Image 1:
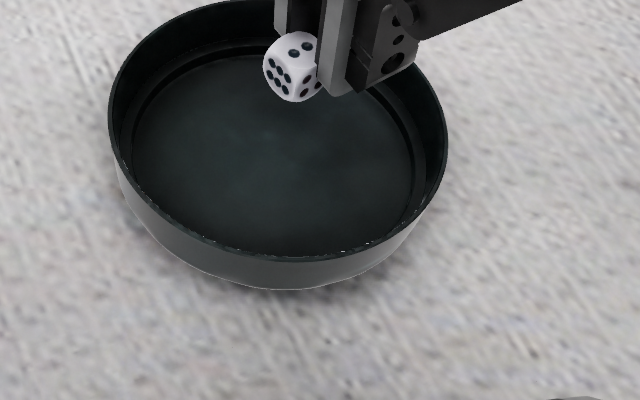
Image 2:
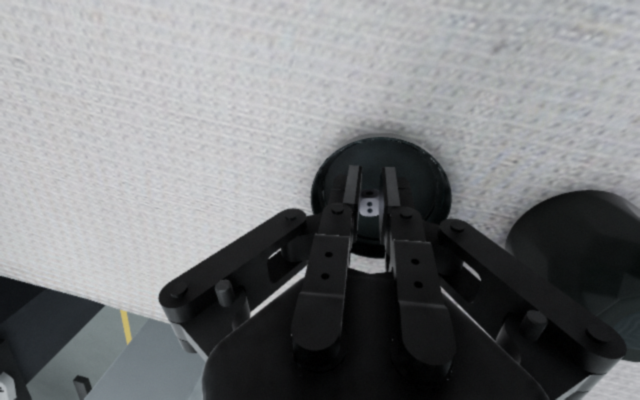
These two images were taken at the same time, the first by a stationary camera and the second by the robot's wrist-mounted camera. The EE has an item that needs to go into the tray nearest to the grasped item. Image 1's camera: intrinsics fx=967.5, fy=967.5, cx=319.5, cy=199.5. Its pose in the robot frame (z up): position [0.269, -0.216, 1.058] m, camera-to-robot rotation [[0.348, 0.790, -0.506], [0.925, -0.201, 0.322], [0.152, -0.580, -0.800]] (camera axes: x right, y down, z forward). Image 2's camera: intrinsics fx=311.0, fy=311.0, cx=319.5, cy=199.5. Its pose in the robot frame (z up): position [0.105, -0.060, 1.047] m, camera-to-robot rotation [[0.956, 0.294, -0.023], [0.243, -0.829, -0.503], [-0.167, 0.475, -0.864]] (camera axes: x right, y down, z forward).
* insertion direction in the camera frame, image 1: [-0.15, 0.58, 0.80]
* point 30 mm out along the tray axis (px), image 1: [299, 24]
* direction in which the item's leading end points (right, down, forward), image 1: [-0.16, 0.57, 0.81]
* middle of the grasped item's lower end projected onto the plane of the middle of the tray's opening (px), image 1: [291, 93]
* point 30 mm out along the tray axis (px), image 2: [377, 233]
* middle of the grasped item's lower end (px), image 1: [293, 82]
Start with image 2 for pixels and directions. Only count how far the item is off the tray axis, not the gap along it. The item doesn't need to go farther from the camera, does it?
Yes, it does.
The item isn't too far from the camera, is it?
No, it isn't.
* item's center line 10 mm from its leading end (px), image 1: [299, 54]
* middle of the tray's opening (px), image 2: [378, 204]
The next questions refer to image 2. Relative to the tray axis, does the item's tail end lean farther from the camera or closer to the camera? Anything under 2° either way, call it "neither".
neither
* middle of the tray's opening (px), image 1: [282, 116]
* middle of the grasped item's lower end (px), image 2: [370, 197]
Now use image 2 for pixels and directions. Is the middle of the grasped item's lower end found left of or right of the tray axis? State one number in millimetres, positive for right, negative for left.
-4.7
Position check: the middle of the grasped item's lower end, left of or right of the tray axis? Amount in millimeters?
left, 4.7 mm
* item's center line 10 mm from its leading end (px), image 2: [369, 206]
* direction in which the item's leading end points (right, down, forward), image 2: [0.15, -0.48, 0.86]
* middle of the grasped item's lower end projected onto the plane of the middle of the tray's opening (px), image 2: [370, 194]
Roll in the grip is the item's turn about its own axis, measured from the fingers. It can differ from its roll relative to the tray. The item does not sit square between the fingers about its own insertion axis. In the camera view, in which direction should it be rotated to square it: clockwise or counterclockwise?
Clockwise
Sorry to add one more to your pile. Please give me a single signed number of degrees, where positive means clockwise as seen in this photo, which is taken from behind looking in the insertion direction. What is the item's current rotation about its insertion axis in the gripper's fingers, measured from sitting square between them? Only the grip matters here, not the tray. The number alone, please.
-5.8
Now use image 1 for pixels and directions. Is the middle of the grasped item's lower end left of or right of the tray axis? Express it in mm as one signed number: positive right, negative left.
1.2
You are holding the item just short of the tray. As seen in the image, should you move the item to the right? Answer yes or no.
No
